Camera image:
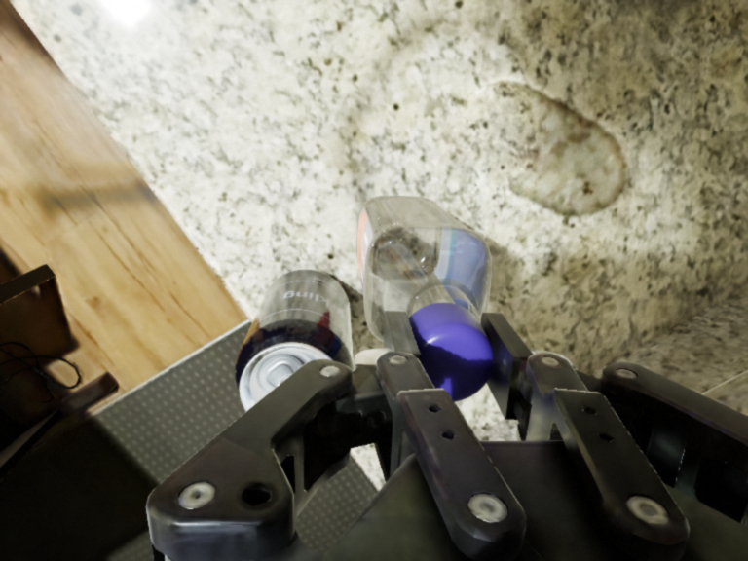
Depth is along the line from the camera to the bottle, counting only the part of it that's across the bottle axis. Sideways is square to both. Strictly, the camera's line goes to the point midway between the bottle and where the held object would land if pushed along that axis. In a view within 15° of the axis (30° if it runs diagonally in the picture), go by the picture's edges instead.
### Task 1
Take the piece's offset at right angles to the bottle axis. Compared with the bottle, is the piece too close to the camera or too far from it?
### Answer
Too close
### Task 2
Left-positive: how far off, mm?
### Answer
5.6 mm
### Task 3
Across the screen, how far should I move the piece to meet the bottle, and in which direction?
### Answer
5.6 mm to the right
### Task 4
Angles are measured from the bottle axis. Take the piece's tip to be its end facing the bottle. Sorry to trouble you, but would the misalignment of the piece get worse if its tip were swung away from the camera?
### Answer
No
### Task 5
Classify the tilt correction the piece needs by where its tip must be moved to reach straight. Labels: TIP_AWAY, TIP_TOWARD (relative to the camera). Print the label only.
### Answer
TIP_AWAY
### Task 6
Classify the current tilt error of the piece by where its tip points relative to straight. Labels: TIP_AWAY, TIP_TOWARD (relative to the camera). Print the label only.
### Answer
TIP_TOWARD
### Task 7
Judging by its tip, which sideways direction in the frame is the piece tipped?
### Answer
Right
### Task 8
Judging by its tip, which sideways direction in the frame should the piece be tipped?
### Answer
Left
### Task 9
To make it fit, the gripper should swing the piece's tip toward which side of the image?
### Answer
Left
